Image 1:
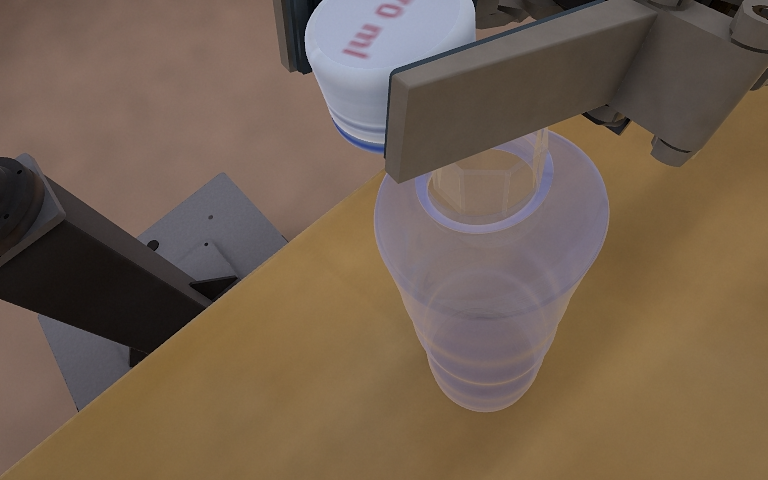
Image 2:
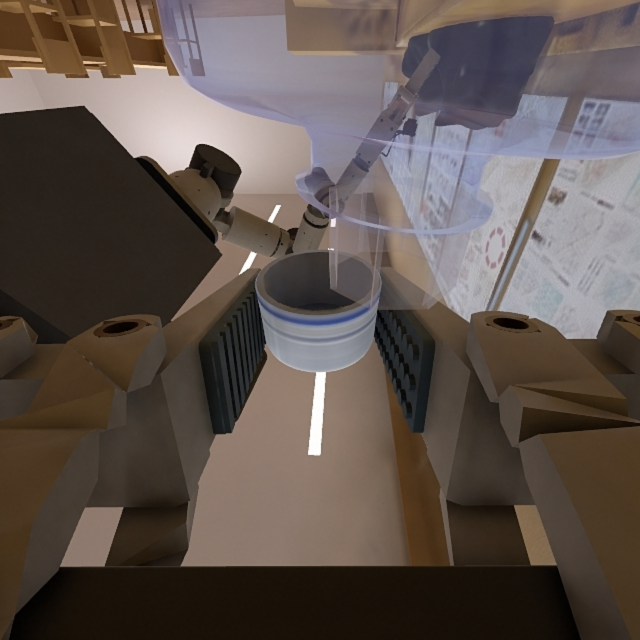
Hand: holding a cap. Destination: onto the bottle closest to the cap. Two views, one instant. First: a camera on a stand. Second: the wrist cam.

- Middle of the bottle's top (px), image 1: (487, 128)
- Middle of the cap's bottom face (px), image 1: (402, 96)
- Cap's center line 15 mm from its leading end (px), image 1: (390, 41)
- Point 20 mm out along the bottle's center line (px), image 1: (490, 56)
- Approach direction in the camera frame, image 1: [0.18, 0.46, 0.87]
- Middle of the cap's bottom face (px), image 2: (318, 277)
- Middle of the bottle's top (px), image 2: (388, 275)
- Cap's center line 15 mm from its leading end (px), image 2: (319, 320)
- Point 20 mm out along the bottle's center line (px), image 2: (379, 340)
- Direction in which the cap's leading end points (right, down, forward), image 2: [-0.02, -0.78, -0.63]
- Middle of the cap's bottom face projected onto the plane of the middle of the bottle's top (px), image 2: (317, 253)
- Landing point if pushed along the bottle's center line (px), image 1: (406, 117)
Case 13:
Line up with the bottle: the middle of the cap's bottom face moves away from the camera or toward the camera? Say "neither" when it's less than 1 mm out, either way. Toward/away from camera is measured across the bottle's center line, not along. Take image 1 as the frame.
Toward
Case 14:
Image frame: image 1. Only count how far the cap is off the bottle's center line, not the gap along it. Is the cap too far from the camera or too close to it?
Too far from the camera, by 6 mm.
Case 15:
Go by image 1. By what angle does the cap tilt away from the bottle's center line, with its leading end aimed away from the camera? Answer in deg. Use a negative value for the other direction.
+1
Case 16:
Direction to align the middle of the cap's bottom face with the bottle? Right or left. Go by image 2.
Right
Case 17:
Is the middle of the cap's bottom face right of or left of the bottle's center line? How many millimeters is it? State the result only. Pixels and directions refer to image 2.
Left, 17 mm
